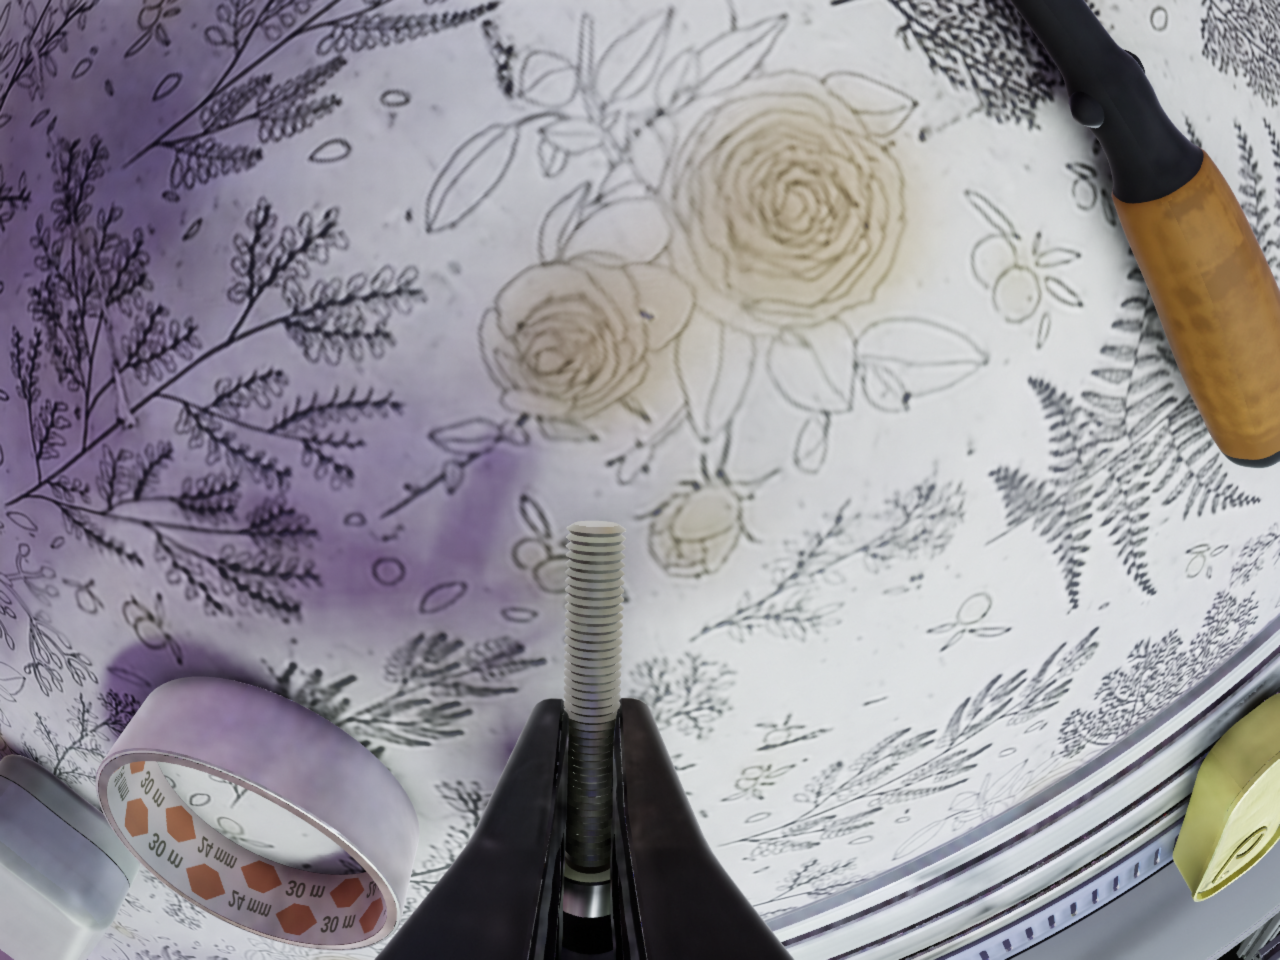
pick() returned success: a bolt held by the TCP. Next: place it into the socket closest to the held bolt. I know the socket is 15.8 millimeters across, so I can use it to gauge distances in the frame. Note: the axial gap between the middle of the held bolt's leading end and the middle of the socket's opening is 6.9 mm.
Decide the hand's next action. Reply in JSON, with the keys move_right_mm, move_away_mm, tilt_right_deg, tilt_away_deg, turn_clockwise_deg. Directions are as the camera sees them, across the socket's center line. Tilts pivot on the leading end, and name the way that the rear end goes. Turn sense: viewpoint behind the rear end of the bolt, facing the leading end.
{"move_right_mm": 0.1, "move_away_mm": -0.4, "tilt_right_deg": 0, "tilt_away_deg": -19, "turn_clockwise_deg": 0}
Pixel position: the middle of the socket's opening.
[590, 915]
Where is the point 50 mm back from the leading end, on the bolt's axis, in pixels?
[594, 615]
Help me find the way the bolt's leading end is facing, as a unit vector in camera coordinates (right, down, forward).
[-0.04, 1.00, 0.08]
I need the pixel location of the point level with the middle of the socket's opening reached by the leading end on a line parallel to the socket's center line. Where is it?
[589, 914]
